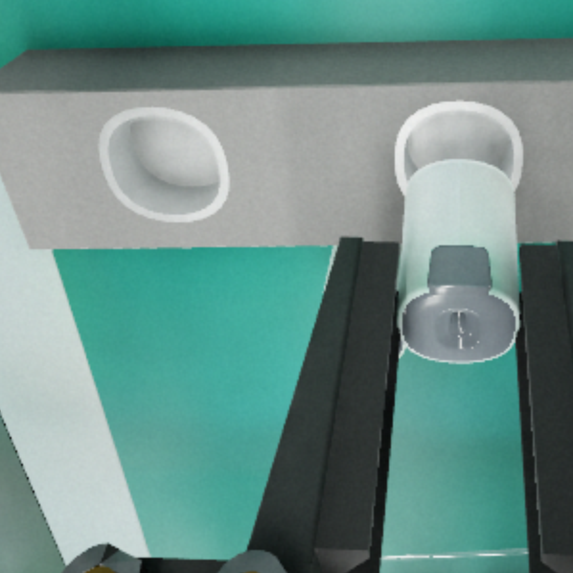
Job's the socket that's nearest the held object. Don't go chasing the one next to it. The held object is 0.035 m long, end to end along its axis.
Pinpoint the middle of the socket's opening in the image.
x=458, y=162
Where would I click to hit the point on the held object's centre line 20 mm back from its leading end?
x=458, y=268
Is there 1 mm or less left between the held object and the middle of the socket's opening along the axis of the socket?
No
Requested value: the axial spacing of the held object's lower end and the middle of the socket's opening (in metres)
0.0103 m
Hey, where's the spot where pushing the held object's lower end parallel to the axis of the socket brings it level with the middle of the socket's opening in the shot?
x=459, y=177
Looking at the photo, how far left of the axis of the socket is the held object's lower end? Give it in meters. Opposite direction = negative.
-0.0001
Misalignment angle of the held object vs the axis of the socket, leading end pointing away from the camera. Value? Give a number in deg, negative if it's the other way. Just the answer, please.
-11
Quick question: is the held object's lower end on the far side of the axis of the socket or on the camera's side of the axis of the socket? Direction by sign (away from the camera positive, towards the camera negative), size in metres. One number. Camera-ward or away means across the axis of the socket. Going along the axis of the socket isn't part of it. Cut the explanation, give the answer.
+0.0049
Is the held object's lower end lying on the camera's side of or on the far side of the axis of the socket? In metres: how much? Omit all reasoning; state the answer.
Far side, 0.0049 m
